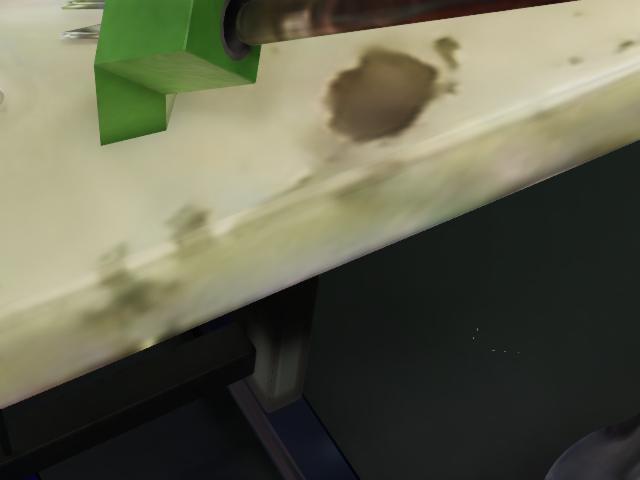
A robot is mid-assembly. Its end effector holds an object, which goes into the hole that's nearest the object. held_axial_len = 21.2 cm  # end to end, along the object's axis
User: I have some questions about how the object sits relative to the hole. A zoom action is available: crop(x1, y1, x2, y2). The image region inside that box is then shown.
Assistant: crop(170, 0, 400, 230)
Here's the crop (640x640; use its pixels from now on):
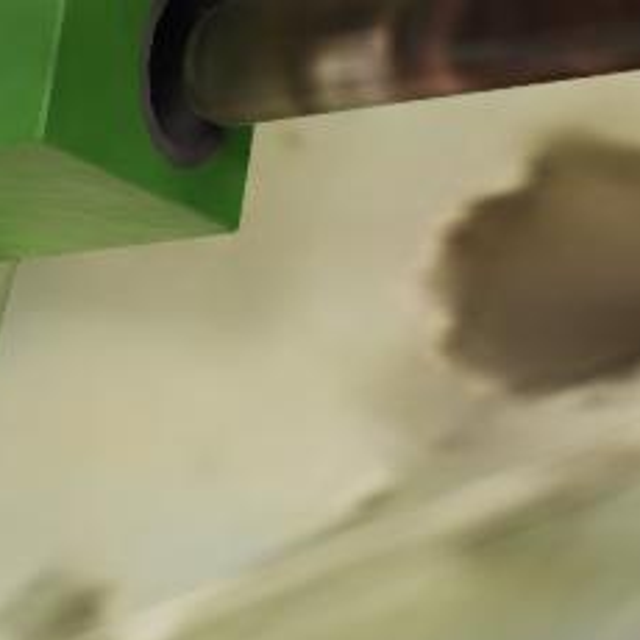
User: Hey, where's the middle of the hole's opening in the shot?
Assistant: (189, 68)
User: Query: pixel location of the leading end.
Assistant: (205, 63)
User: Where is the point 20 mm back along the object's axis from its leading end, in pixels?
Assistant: (352, 40)
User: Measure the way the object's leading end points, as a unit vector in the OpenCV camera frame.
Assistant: [-0.69, -0.04, 0.72]
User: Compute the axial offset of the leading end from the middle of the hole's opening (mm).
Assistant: 2.2
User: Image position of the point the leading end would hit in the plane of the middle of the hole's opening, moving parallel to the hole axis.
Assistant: (188, 66)
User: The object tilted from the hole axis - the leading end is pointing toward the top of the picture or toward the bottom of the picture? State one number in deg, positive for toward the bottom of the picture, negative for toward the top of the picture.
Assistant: -1
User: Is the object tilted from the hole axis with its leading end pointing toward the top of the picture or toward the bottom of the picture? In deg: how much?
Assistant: 1° up
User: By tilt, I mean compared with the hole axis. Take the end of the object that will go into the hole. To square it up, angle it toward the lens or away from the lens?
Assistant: Toward the lens
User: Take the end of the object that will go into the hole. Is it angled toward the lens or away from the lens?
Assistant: Away from the lens
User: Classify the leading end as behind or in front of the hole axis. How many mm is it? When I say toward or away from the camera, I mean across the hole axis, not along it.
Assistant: 0.1 mm in front
